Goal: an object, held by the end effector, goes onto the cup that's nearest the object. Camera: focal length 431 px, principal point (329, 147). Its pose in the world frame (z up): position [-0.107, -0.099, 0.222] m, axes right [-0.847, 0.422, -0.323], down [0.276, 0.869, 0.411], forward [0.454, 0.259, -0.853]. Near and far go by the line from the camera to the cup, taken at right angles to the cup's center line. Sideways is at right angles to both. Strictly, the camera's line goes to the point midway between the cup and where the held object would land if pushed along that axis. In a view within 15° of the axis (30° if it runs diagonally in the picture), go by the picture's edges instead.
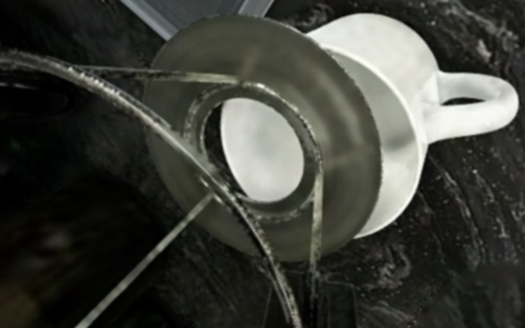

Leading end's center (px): (253, 151)
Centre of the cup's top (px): (313, 151)
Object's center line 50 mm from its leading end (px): (165, 224)
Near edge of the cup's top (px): (389, 79)
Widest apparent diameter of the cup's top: 217 px
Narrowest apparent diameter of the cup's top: 182 px
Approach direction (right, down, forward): [0.32, -0.41, 0.85]
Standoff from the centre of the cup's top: 3.7 mm
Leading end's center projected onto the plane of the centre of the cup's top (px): (257, 147)
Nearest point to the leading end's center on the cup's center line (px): (309, 155)
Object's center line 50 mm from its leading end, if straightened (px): (167, 226)

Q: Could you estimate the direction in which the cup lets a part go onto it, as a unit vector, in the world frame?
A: [0.00, 0.00, -1.00]

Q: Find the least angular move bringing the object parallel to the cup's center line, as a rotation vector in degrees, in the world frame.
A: [-1, 0, 0]

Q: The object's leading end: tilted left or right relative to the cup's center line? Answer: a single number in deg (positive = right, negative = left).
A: 1.0

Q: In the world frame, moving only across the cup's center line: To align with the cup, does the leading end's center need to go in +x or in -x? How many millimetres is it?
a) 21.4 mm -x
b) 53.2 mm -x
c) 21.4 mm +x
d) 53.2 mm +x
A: a

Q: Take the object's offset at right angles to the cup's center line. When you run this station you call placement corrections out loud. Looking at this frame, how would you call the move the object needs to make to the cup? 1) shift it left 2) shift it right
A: 2

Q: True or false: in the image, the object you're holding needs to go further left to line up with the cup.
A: False

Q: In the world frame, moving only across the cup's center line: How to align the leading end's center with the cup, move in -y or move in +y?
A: +y

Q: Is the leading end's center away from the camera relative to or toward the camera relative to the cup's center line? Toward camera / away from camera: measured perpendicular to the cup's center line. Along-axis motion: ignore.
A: Away

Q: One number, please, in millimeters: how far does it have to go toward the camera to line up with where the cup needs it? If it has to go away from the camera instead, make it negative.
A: +16.7 mm

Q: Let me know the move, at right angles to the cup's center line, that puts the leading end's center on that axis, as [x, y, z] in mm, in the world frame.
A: [-21.4, 8.5, 0.0]
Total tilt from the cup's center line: 1.0°
